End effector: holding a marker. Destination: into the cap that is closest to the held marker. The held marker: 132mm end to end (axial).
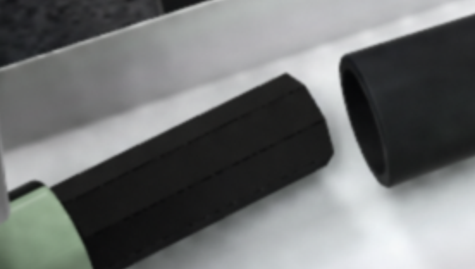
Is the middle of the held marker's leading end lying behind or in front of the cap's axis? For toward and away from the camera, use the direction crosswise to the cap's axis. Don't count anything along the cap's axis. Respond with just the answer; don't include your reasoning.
behind

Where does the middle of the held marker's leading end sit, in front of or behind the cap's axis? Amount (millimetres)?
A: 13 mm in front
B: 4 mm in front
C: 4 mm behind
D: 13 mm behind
C

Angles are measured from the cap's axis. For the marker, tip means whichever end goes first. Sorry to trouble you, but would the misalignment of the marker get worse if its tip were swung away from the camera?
Yes

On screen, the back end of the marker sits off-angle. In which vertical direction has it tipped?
Down
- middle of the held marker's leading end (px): (306, 119)
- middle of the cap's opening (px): (363, 122)
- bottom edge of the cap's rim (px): (381, 176)
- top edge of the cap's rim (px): (345, 68)
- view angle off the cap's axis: 78 degrees
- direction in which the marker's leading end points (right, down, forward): [0.82, -0.41, 0.40]
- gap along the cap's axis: 7 mm
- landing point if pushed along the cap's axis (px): (351, 104)
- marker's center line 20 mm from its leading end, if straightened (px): (165, 166)
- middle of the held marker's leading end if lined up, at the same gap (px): (318, 137)
